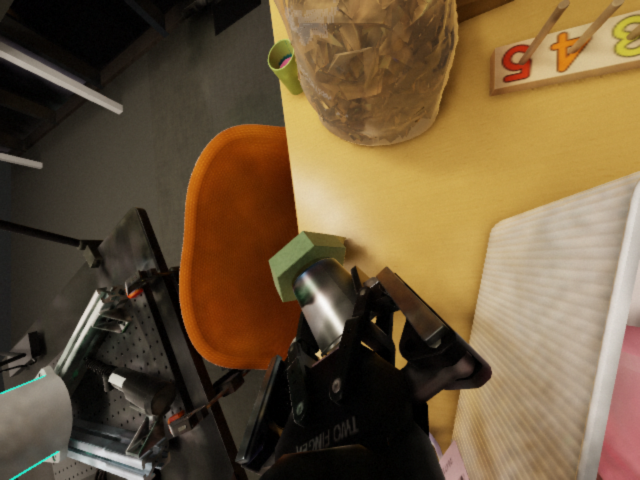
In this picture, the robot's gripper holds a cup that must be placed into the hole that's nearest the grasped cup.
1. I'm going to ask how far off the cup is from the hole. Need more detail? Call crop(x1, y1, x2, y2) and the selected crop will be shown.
crop(240, 210, 380, 350)
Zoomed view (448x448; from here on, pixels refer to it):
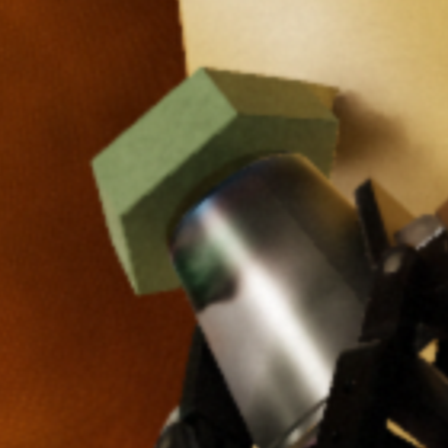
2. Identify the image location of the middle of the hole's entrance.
(238, 209)
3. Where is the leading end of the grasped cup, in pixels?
(239, 207)
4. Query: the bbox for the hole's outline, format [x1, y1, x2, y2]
[165, 149, 304, 264]
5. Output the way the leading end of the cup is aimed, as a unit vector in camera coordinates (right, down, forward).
[-0.55, -0.68, 0.48]
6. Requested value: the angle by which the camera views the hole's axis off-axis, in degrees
59 degrees
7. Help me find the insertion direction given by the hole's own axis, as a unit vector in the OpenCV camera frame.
[-0.50, -0.60, 0.63]
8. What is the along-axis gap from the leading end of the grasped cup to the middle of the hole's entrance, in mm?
11 mm
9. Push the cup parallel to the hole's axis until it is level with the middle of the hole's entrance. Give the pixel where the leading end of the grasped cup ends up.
(223, 184)
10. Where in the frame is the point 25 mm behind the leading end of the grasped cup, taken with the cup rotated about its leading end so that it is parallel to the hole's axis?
(280, 267)
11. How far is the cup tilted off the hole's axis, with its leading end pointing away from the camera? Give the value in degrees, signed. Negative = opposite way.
-10
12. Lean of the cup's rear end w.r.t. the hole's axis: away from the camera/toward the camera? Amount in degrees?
Away, 10 degrees
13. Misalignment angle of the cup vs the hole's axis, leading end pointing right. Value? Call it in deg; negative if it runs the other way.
-1
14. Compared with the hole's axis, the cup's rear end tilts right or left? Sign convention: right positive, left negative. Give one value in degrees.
1
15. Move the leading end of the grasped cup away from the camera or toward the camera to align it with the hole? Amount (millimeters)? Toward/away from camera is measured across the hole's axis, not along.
Away, 19 mm
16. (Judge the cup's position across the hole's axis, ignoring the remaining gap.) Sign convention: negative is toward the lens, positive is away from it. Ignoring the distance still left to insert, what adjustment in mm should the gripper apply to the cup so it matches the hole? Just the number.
19
